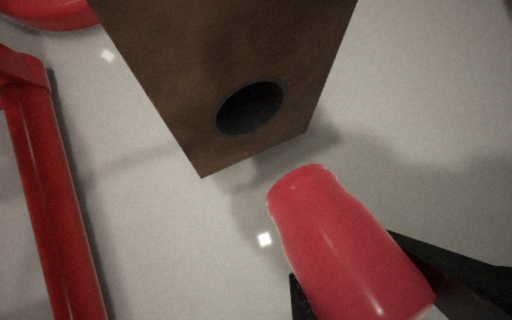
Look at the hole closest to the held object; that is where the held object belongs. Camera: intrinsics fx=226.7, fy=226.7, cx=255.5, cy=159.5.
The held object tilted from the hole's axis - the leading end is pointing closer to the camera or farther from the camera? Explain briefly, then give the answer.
If it were straight, the held object would be seen about 79° from end-on
It's seen about 65° from end-on
Its back end leans 79 - 65 = 14° closer to the camera, so its leading end points farther from the camera
=> farther
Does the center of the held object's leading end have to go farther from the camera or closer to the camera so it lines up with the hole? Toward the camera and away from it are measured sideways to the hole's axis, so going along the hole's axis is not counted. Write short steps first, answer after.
Leading end at (296, 187), hole at (250, 111)
Gap along the axis ≈ 34.2 mm
Pushed straight in, it lands at (252, 113)
Its miss has a component of 2.6 px farther from the camera
Scale that way ≈ 1.39 px/mm
Offset = 2.6 / 1.39 = 1.9 mm
=> closer
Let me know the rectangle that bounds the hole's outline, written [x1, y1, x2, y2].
[215, 81, 283, 135]
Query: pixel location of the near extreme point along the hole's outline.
(238, 90)
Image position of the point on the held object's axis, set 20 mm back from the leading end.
(331, 241)
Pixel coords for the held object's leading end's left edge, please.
(267, 205)
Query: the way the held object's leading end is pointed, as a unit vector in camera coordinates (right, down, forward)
[-0.40, -0.70, 0.59]
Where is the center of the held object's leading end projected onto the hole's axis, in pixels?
(295, 187)
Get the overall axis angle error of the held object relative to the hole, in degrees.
15
